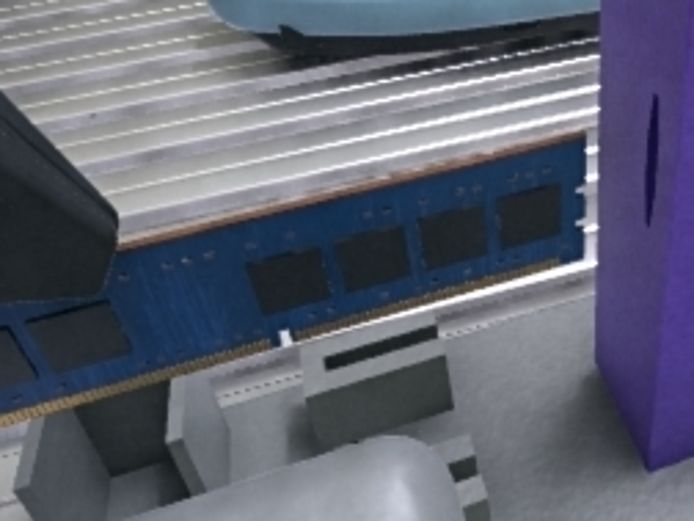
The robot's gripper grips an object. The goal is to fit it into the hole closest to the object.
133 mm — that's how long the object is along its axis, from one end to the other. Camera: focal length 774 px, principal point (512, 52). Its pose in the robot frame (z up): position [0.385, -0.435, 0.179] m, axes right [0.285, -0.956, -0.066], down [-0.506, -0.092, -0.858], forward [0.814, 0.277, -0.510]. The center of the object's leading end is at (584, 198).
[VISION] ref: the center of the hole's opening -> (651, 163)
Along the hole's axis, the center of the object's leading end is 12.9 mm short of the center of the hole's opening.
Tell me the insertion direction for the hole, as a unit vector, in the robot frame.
[0.57, -0.82, 0.00]

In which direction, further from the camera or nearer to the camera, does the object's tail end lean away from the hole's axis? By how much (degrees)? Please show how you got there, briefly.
If it were straight, the object would be seen about 74° from end-on
It's seen about 74° from end-on
Its tail end leans 74 - 74 = 0°
=> 0 degrees

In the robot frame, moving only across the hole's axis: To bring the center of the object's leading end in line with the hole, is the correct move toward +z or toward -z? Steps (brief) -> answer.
Move toward the bottom of the picture ≈ -2.8 mm, along [-0.56, -0.39, -0.73]
Move further from the camera ≈ -2.8 mm, along [0.60, 0.41, -0.68]
z: -2.8 × -0.73 + -2.8 × -0.68 = 3.9 mm
=> +z

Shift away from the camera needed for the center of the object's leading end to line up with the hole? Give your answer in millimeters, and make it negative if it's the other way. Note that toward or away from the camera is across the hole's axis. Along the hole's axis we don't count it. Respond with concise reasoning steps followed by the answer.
Leading end at (584, 198), hole at (651, 163)
Gap along the axis ≈ 12.9 mm
Pushed straight in, it lands at (650, 180)
Its miss has a component of 5.6 px further from the camera
Scale that way ≈ 2.02 px/mm
Offset = 5.6 / 2.02 = 2.8 mm
=> -2.8

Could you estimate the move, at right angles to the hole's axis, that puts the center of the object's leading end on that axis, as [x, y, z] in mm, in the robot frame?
[-0.1, 0.0, 3.9]

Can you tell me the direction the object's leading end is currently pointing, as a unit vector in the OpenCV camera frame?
[0.95, -0.20, 0.23]

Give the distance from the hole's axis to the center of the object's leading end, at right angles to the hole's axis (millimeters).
3.9 mm
